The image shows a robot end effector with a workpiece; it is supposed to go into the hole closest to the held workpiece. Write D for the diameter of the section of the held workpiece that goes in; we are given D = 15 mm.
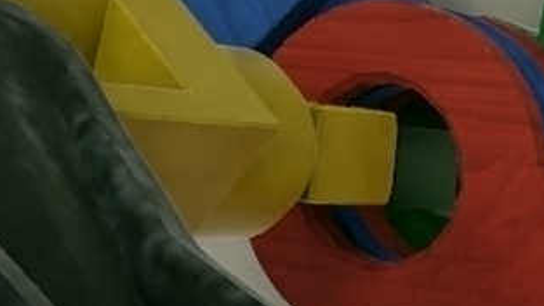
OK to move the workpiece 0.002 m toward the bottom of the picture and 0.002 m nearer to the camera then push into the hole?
Yes. It's already straight, so go ahead.

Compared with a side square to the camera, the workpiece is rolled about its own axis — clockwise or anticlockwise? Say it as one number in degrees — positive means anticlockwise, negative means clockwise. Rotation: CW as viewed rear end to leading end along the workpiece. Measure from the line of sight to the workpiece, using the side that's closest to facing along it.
-5
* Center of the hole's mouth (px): (374, 170)
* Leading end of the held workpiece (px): (343, 149)
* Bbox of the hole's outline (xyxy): [297, 77, 458, 265]
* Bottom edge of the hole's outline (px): (371, 266)
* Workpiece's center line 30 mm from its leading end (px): (159, 137)
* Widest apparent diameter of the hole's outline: 189 px
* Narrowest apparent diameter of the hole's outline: 160 px
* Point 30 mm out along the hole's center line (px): (195, 158)
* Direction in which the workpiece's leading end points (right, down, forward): [0.70, 0.16, 0.70]
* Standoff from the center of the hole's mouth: 0.003 m
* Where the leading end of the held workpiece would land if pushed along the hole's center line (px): (360, 150)
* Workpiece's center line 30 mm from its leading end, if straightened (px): (159, 134)
